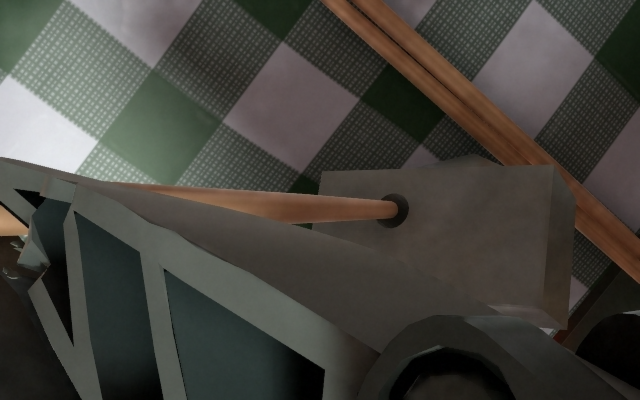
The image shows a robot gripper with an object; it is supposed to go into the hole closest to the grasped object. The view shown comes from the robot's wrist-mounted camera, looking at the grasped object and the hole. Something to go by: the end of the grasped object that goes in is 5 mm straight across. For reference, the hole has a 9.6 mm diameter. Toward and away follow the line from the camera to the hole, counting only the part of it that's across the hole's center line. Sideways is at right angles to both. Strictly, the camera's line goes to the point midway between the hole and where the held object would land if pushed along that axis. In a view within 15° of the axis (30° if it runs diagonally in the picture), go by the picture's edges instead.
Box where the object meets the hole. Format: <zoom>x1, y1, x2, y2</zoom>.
<zoom>330, 130, 450, 250</zoom>
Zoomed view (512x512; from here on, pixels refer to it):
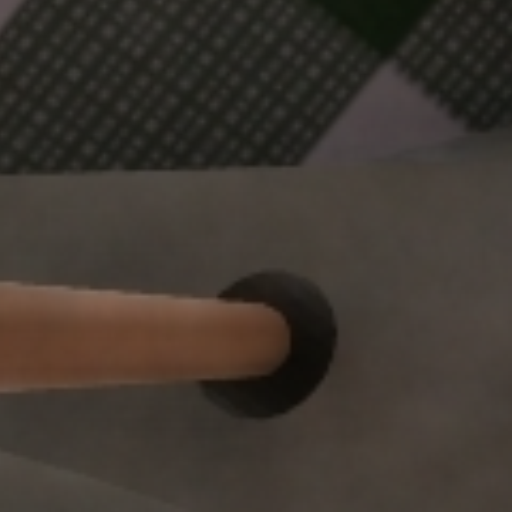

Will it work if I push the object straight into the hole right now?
Not yet. Tilt the object's tail end 12° up in the image and 15° away from the camera, pivoting on its leading end. Then guide it straight in.
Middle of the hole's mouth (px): x=263, y=344
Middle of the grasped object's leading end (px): x=261, y=340
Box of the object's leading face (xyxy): [228, 304, 295, 376]
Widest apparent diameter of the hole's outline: 158 px
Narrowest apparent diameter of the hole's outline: 134 px
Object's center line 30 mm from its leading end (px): x=58, y=337
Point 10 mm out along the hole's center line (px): x=191, y=290
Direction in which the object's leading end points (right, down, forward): [0.44, 0.02, 0.90]
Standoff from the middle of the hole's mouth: 1 mm
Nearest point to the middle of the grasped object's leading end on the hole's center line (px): x=258, y=340
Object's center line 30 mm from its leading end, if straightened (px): x=23, y=159
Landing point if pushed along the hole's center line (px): x=267, y=344
